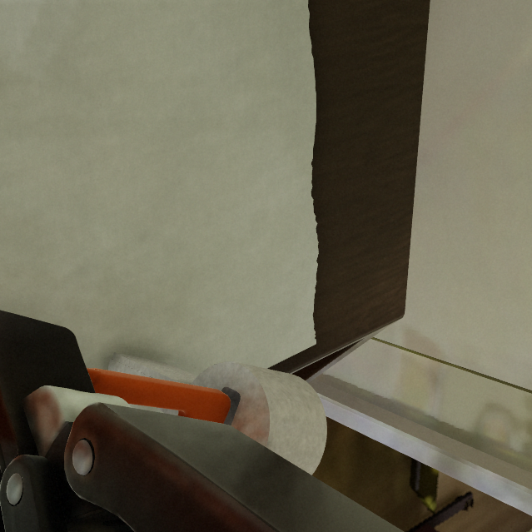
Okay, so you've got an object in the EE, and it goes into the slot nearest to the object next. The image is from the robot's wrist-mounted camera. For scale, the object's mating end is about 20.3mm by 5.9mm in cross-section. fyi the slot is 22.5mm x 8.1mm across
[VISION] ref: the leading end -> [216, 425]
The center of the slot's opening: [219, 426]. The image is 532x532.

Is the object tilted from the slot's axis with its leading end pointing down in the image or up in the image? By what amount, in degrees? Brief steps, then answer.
Leading end at [216, 425]
10 mm back along its center line: [191, 422]
If it were straight, that would be at [190, 421]
The difference has a component of 0.4 px down in the image
At about 3.65 px/mm, that's 0.4 / 3.65 = 0.1 mm
Its tail end leans asin(0.1 / 10) = 1° that way, so its leading end points up in the image
Answer: 1 deg up
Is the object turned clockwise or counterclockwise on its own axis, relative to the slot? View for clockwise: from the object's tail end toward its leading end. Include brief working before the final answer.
Across its leading end, its midline runs from [204, 453] to [229, 396]
Matched to the slot, that would run from [206, 454] to [227, 395]
So it's rolled about 5° clockwise
Answer: clockwise
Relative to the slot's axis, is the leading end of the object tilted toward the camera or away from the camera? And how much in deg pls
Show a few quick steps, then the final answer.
Leading end at [216, 425]
10 mm back along its center line: [191, 422]
If it were straight, that would be at [190, 421]
The difference has a component of 1.3 px toward the camera
At about 2.47 px/mm, that's 1.3 / 2.47 = 0.5 mm
Its tail end leans asin(0.5 / 10) = 3° that way, so its leading end points away from the camera
Answer: 3 deg away
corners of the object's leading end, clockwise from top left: [222, 391], [236, 400], [210, 458], [197, 448]
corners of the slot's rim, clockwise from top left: [223, 384], [242, 394], [215, 468], [198, 456]
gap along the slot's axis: 1.2 mm
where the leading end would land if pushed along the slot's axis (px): [219, 425]
